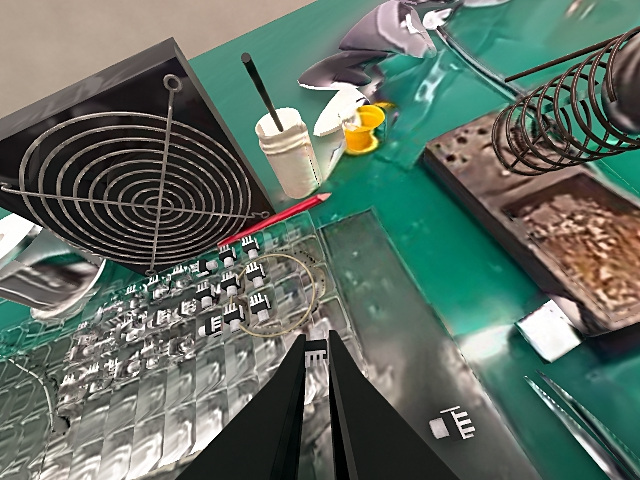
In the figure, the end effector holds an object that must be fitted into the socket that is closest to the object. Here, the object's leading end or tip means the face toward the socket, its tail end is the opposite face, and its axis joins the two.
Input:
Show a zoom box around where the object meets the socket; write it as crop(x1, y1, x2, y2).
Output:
crop(290, 310, 410, 430)
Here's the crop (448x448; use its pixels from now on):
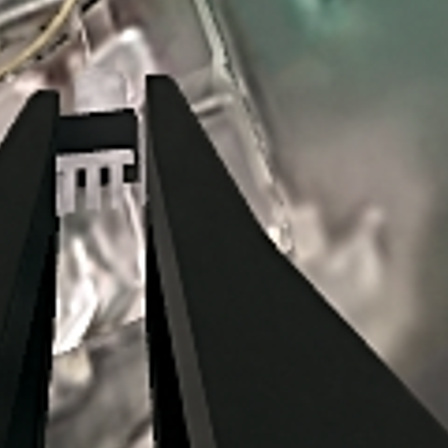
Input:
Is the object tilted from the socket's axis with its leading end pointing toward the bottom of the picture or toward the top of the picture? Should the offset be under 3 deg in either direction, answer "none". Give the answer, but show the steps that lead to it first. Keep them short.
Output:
Leading end at (110, 164)
10 mm back along its center line: (91, 130)
If it were straight, that would be at (88, 151)
The difference has a component of 21.1 px toward the top of the picture
At about 9.65 px/mm, that's 21.1 / 9.65 = 2.2 mm
Its tail end leans asin(2.2 / 10) = 13° that way, so its leading end points toward the bottom of the picture
So: down
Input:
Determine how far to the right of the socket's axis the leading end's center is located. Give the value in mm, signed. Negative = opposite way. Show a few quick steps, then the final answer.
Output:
Leading end at (110, 164), socket at (197, 181)
Gap along the axis ≈ 25.3 mm
Pushed straight in, it lands at (153, 190)
Its miss has a component of 43.9 px left
Scale that way ≈ 6.92 px/mm
Offset = 43.9 / 6.92 = 6.3 mm
So: -6.3
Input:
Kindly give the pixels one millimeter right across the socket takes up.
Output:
7.0
